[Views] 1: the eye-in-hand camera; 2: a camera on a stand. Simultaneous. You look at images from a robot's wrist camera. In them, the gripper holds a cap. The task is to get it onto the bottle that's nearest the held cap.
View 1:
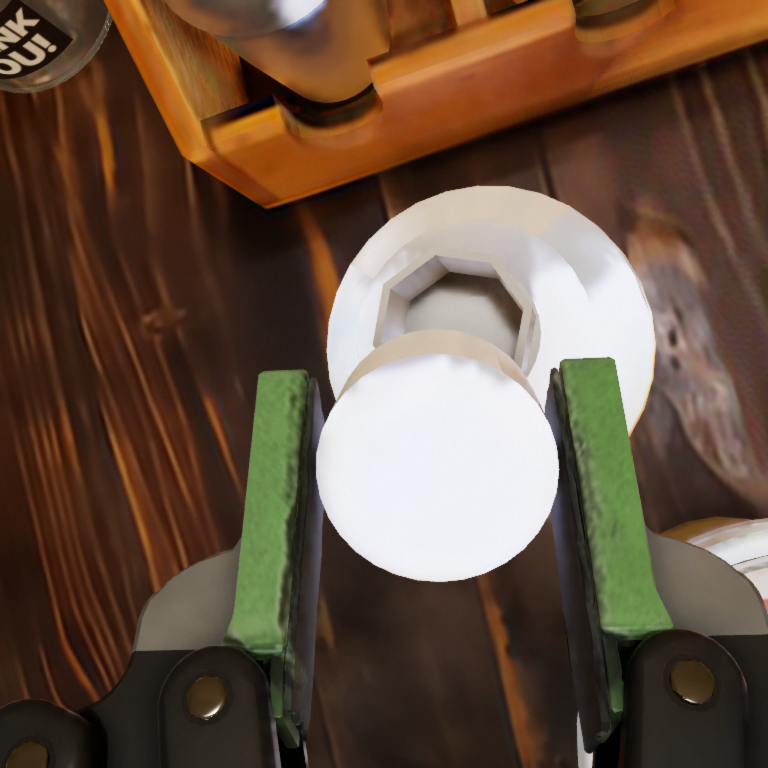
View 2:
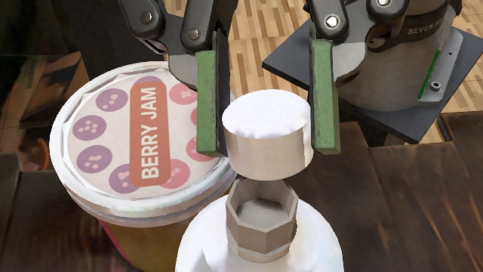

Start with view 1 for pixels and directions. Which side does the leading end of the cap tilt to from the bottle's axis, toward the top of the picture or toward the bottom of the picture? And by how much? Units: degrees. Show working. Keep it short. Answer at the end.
Leading end at x=436, y=430
20 mm back along its center line: x=435, y=476
If it were straight, that would be at x=412, y=437
The difference has a component of 39.6 px toward the bottom of the picture
At about 7.48 px/mm, that's 39.6 / 7.48 = 5.3 mm
Its tail end leans asin(5.3 / 20) = 15° that way, so its leading end points toward the top of the picture
Final answer: up, 15°
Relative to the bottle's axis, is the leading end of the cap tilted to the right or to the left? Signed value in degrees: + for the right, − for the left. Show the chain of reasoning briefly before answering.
Leading end at x=436, y=430
20 mm back along its center line: x=435, y=476
If it were straight, that would be at x=412, y=437
The difference has a component of 21.7 px to the right
At about 7.36 px/mm, that's 21.7 / 7.36 = 2.9 mm
Its tail end leans asin(2.9 / 20) = 8° that way, so its leading end points to the left
Final answer: -8
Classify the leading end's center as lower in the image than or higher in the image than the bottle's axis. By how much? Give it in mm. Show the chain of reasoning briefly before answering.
Leading end at x=436, y=430, bottle at x=450, y=326
Gap along the axis ≈ 6.5 mm
Pushed straight on, it lands at x=443, y=429
Its miss has a component of 102.6 px toward the bottom of the picture
Scale that way ≈ 5.94 px/mm
Offset = 102.6 / 5.94 = 17.3 mm
Final answer: lower, 17.3 mm
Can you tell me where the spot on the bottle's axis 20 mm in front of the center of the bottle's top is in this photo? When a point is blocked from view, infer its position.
x=430, y=313
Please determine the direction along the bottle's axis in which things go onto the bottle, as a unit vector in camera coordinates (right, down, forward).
[0.23, 0.02, 0.97]
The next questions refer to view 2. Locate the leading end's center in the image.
x=270, y=153
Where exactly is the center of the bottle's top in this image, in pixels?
x=262, y=199
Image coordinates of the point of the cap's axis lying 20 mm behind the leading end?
x=265, y=109
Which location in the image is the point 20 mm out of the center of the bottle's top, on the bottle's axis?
x=263, y=168
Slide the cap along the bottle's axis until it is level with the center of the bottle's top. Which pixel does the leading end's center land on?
x=270, y=163
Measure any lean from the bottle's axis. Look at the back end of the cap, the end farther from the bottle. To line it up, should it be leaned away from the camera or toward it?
Toward it
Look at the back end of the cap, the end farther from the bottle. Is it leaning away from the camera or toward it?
Away
